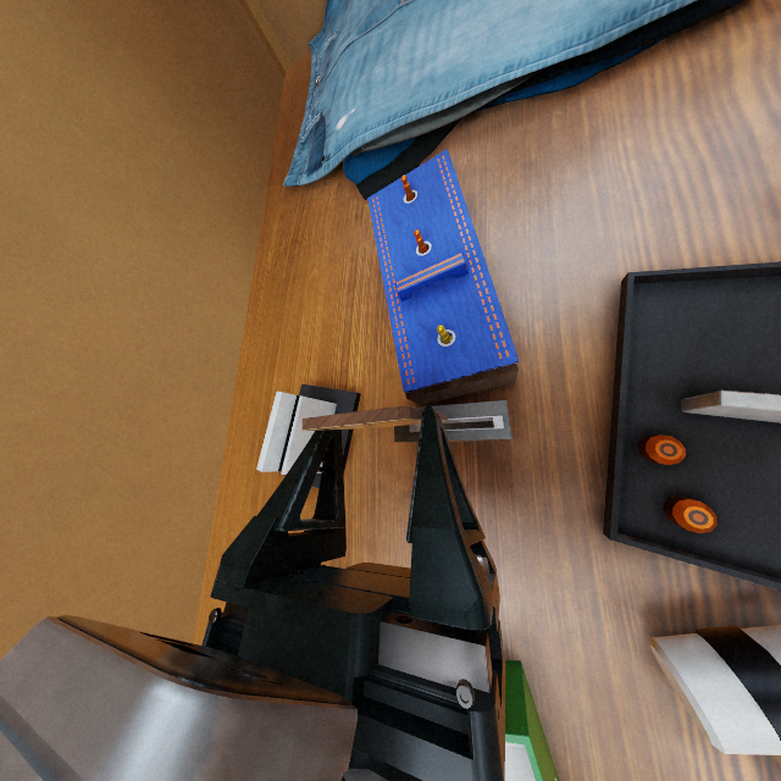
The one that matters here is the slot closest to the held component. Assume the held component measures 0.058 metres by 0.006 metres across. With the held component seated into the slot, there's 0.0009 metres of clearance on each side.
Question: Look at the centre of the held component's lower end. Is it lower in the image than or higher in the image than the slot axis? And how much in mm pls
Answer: higher, 3.9 mm
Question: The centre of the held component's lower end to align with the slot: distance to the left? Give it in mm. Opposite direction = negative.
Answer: -32.2
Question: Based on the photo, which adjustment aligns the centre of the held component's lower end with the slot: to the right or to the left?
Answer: right
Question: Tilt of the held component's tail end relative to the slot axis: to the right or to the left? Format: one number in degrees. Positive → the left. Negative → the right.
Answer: -1
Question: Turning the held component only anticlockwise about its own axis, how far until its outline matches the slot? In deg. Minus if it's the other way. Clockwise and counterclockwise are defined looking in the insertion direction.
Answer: -2
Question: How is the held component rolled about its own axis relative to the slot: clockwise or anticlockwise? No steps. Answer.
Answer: anticlockwise
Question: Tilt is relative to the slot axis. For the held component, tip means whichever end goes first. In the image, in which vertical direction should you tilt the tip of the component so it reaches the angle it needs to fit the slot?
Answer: Down
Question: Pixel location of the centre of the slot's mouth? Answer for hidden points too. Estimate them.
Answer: (452, 424)
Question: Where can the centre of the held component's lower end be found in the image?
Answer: (413, 420)
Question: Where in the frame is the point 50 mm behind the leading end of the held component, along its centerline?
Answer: (390, 420)
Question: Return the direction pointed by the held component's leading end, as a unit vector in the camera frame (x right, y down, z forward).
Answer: [0.38, 0.12, 0.92]
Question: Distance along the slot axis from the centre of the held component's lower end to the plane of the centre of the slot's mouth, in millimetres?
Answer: Hard to tell when looking along the axis: about 0 to 17 mm. A side view would help.
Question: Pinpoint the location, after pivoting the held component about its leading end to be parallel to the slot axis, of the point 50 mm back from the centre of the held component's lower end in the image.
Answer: (388, 414)
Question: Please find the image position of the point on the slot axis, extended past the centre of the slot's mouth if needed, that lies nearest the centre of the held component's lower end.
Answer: (452, 424)
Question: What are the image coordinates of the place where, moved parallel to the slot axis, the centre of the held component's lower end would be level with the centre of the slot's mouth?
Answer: (413, 421)
